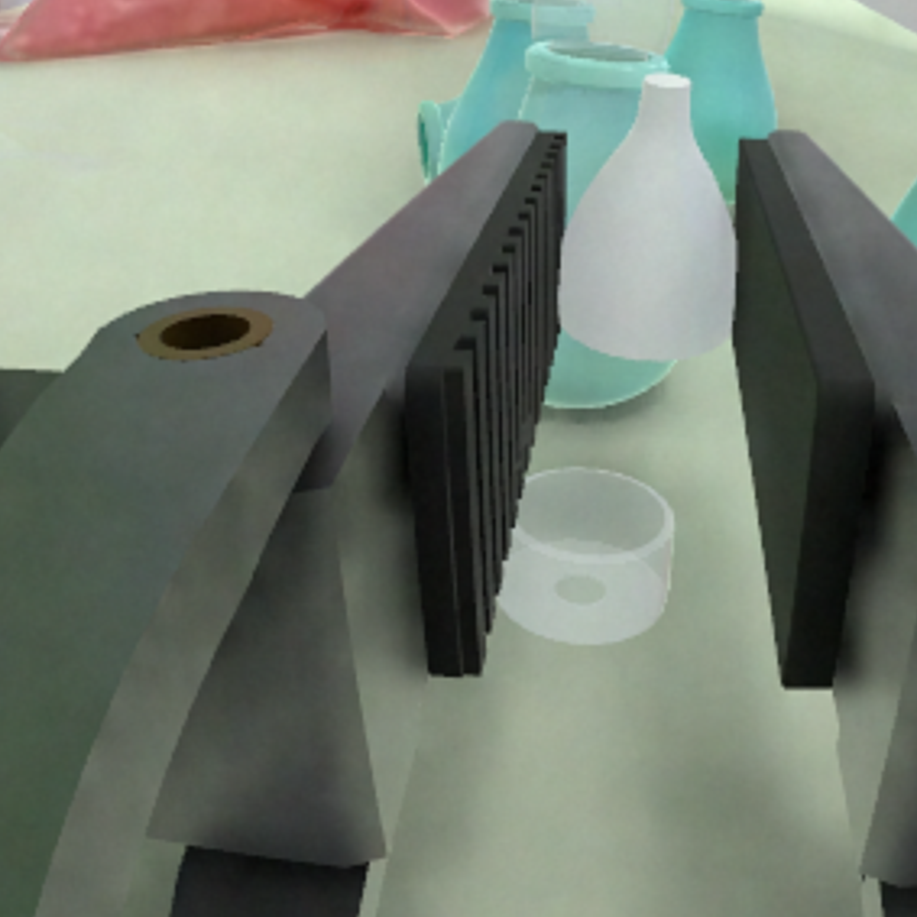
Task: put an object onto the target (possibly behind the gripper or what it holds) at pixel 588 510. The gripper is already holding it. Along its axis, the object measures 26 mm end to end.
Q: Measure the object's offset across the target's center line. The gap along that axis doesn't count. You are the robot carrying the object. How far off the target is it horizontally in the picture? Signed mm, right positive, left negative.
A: +3.6 mm
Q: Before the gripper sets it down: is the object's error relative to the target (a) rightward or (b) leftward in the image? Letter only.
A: a
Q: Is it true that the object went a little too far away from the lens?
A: Yes
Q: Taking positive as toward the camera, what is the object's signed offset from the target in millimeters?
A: -7.5 mm
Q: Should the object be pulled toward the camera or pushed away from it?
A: pulled
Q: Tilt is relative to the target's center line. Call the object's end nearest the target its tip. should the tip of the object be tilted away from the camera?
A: no
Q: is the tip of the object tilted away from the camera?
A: yes
